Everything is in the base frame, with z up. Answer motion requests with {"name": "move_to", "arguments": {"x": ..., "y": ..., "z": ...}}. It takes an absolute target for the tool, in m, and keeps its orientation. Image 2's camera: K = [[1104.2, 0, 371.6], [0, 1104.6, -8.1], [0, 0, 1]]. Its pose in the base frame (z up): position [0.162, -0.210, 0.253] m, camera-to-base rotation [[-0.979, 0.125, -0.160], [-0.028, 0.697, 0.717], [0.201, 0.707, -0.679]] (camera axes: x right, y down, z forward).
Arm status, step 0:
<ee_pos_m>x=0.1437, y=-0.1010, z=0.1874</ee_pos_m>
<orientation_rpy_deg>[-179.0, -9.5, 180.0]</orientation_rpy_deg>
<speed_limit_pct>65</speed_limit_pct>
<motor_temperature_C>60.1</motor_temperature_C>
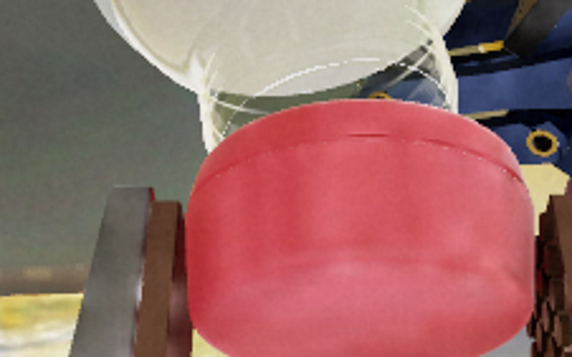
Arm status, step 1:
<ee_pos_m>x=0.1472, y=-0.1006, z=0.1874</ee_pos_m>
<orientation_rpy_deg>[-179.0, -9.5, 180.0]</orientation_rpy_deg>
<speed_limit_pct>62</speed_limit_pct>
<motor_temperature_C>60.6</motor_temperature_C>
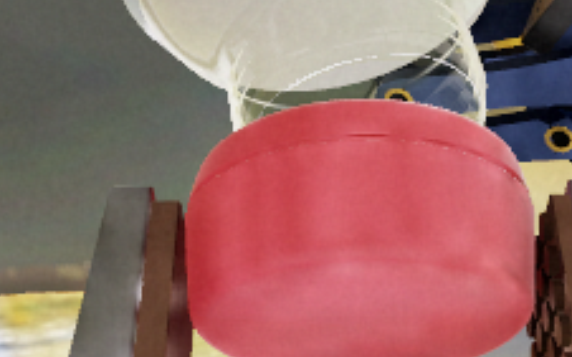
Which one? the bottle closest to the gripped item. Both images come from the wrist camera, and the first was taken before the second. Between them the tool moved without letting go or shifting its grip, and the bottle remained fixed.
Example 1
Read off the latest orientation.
[-179.0, -9.5, 180.0]
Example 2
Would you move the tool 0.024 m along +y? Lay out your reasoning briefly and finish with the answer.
Now at x=0.1472, y=-0.1006, z=0.1874
Move by x=0.0000, y=0.0240, z=0.0000
x: 0.1472 + 0.0000 = 0.1472
y: -0.1006 + 0.0240 = -0.0766
z: 0.1874 + 0.0000 = 0.1874
So: {"name": "move_to", "arguments": {"x": 0.1472, "y": -0.0766, "z": 0.1874}}
